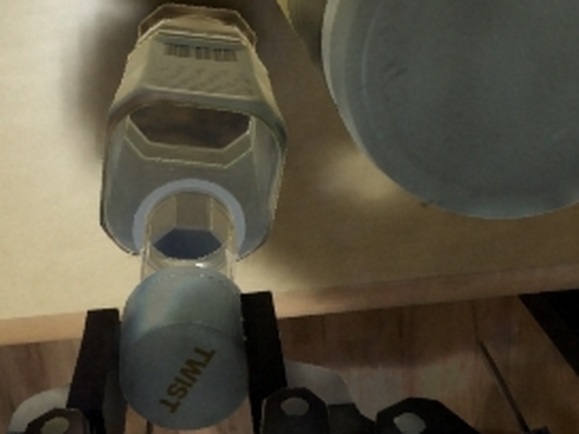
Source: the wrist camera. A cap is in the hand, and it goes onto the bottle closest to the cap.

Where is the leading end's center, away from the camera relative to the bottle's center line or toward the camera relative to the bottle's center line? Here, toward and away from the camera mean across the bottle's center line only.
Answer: away
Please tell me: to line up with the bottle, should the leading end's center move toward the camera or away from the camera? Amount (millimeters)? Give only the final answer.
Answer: 7.6 mm toward
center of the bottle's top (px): x=188, y=267
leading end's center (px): x=185, y=321
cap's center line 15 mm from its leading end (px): x=185, y=360
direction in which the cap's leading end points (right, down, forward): [0.01, -0.32, 0.95]
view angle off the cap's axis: 34 deg
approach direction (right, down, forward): [0.01, -0.34, 0.94]
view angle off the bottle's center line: 31 deg
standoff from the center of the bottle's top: 12.7 mm
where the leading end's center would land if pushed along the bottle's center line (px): x=186, y=293
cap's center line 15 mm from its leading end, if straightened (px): x=185, y=361
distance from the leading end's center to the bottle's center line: 7.6 mm
